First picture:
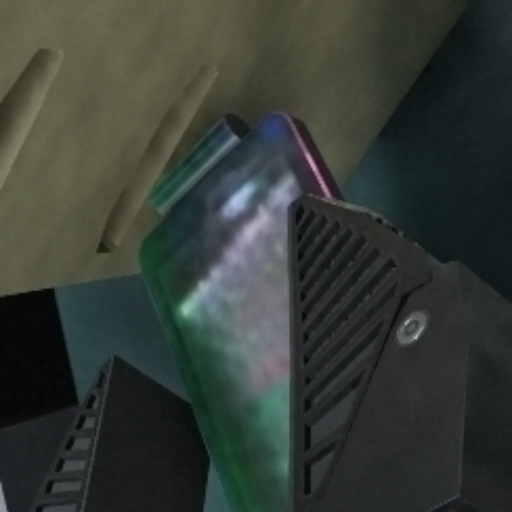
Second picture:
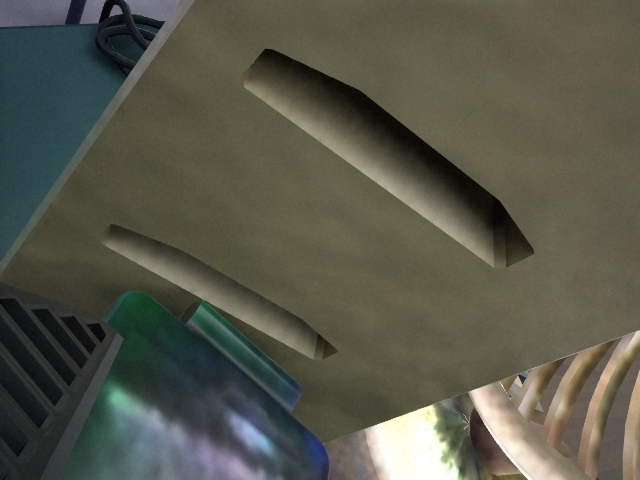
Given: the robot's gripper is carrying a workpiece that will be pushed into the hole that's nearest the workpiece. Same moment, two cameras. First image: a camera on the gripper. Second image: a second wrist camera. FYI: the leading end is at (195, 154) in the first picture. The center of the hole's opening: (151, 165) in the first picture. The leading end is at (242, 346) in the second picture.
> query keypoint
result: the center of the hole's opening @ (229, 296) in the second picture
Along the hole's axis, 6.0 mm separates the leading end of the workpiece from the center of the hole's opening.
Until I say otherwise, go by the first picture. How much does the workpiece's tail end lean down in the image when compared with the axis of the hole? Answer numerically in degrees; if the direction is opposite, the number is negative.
19
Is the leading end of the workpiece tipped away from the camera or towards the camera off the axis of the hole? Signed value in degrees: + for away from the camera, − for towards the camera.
12
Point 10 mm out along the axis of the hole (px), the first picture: (179, 192)
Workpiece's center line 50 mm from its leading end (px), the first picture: (277, 341)
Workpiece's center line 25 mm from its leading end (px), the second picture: (207, 442)
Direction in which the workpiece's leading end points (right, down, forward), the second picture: [0.12, -0.46, 0.88]
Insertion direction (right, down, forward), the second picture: [0.16, -0.75, 0.64]
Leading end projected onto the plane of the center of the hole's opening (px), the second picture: (249, 321)
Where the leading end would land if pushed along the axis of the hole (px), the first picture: (177, 137)
